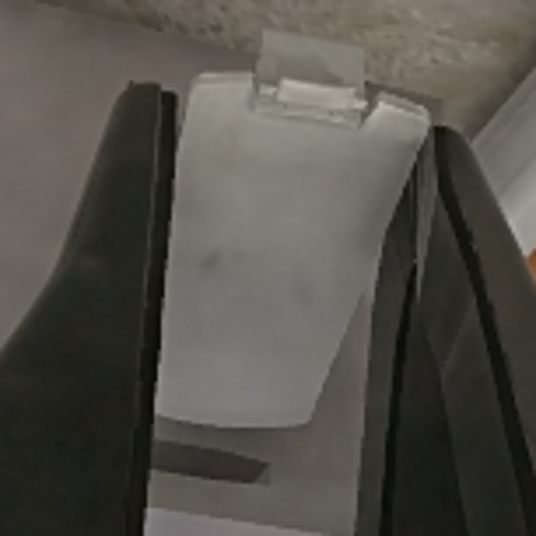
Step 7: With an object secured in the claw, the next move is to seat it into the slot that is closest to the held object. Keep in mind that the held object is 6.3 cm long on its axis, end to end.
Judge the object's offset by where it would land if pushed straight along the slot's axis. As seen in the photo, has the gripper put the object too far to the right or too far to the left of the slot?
It has put it too far to the right.
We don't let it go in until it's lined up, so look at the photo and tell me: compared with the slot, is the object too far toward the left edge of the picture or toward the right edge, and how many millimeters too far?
Toward the right edge, 0.9 mm
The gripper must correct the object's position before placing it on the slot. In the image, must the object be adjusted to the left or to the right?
To the left
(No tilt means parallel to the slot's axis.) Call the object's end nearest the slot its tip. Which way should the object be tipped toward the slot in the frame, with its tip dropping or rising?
rising
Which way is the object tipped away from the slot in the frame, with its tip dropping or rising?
dropping
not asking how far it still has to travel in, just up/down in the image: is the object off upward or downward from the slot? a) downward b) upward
b
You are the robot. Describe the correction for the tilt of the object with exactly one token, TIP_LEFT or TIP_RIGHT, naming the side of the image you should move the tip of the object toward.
TIP_LEFT
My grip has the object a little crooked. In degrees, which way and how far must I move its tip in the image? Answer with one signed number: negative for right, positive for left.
7°
